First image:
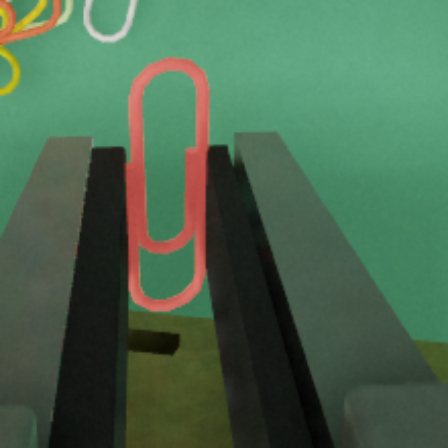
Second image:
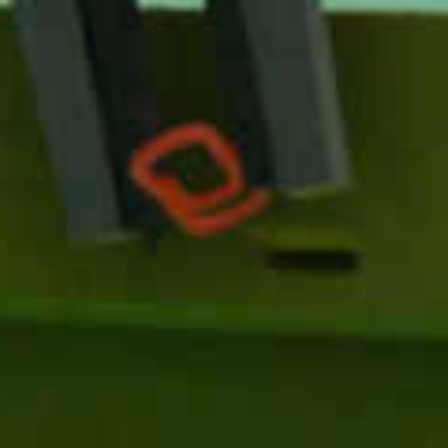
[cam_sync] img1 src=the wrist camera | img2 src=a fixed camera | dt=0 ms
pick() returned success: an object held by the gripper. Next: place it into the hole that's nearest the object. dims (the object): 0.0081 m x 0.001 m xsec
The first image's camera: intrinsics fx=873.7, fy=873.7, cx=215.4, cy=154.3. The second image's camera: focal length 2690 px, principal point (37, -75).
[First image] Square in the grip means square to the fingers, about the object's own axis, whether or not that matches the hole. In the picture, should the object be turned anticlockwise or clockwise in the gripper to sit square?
clockwise

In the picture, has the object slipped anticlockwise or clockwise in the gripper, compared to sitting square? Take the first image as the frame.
anticlockwise

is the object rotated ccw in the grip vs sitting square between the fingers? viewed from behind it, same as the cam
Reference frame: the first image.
yes

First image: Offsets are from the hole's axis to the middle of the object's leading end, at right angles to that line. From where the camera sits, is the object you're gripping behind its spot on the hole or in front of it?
In front

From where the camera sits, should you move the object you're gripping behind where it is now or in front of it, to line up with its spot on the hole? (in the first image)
Behind

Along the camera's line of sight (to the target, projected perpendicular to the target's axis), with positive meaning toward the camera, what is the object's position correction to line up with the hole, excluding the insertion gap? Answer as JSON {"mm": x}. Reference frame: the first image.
{"mm": -3.0}

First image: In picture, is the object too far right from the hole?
Yes

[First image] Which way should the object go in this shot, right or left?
It should go left.

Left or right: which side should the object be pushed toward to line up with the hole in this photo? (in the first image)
left

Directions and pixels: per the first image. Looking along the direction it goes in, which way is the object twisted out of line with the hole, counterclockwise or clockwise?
It's twisted 28.9° counterclockwise out of line.

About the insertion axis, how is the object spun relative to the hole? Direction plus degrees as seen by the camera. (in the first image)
CCW 28.9°

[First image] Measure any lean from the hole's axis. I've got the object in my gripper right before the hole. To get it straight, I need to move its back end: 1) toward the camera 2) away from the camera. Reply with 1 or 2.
2
